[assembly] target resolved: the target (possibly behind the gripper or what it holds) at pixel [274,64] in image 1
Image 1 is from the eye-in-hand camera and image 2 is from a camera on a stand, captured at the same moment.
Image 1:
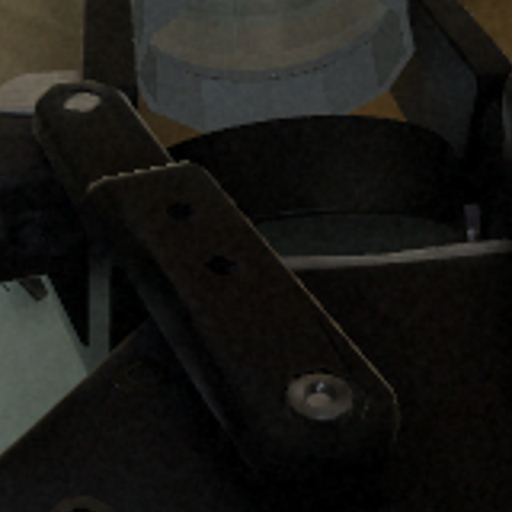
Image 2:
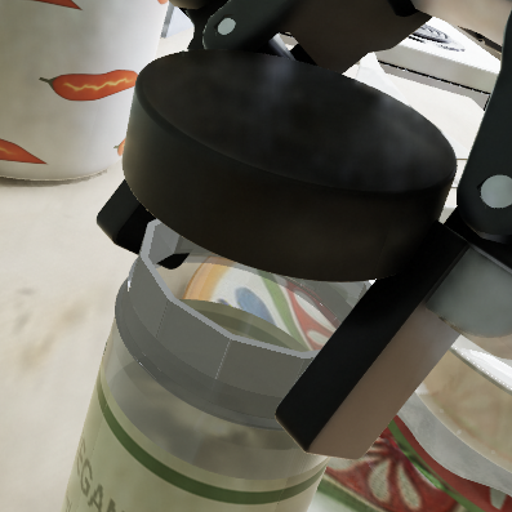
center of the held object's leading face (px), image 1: (289, 187)
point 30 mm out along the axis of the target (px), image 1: (296, 241)
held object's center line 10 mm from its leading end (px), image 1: (295, 250)
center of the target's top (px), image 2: (263, 270)
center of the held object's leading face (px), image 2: (276, 185)
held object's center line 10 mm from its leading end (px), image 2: (292, 130)
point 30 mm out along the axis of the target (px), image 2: (320, 117)
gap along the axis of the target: 18.4 mm
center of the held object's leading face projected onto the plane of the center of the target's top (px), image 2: (242, 279)
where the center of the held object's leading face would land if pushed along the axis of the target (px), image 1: (275, 85)

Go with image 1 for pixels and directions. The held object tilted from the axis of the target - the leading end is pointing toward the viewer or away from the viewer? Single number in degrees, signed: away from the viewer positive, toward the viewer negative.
-5

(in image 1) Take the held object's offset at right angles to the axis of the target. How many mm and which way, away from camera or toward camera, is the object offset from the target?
6.0 mm away from the camera.

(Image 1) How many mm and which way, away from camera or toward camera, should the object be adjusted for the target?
6.0 mm toward the camera.

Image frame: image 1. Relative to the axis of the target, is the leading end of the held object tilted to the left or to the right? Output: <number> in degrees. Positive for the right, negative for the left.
+1

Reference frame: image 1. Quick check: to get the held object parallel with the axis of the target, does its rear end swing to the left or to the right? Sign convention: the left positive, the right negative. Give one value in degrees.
-1

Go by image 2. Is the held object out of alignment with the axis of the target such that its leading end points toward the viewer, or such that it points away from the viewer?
away
